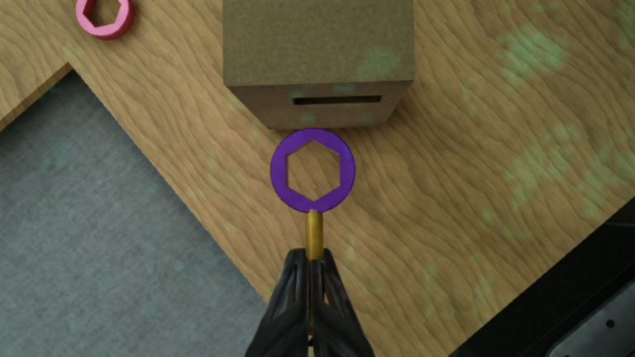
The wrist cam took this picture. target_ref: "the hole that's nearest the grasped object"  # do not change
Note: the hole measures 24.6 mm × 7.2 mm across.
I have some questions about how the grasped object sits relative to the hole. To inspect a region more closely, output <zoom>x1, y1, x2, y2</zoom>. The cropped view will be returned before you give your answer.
<zoom>190, 80, 450, 340</zoom>
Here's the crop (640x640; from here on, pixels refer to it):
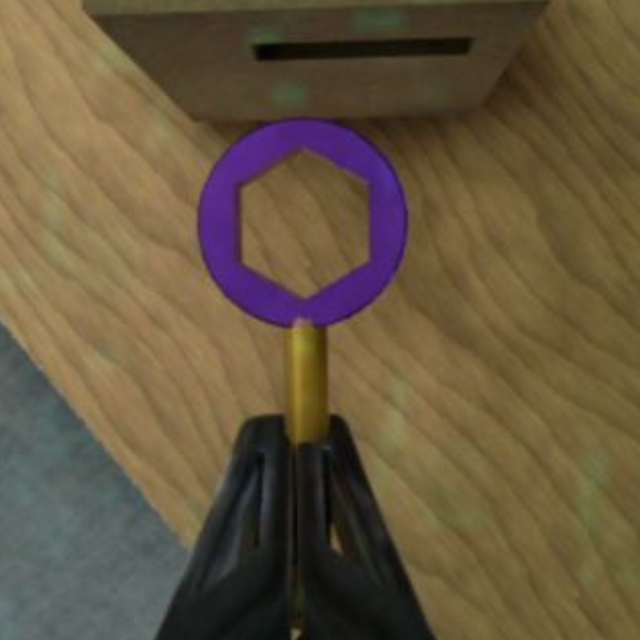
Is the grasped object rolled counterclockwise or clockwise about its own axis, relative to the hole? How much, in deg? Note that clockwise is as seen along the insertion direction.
Counterclockwise, 3.0 degrees
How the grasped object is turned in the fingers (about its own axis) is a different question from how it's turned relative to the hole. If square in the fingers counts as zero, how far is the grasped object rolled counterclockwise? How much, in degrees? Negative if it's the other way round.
6.0
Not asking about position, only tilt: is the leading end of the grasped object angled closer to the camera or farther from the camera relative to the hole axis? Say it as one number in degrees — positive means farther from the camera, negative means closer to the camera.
-1.6
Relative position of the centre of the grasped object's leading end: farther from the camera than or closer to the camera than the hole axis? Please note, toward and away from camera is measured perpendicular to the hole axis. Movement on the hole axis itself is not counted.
Closer
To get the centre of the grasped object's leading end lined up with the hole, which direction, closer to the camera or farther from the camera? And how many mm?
Farther, 5.2 mm
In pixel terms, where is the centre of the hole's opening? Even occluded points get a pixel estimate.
(361, 49)
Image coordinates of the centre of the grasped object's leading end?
(301, 120)
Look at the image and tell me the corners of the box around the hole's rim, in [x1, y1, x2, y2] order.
[248, 36, 476, 61]
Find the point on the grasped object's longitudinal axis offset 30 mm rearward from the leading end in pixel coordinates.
(305, 404)
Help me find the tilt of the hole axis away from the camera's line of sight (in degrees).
74.8 degrees
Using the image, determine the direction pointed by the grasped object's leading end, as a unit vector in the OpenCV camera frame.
[-0.01, -1.00, 0.02]
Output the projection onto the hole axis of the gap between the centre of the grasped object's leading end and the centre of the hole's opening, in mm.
8.8 mm
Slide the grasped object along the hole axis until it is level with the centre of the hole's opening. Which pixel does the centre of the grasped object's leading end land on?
(300, 38)
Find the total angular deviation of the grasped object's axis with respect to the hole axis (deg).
1.6 degrees
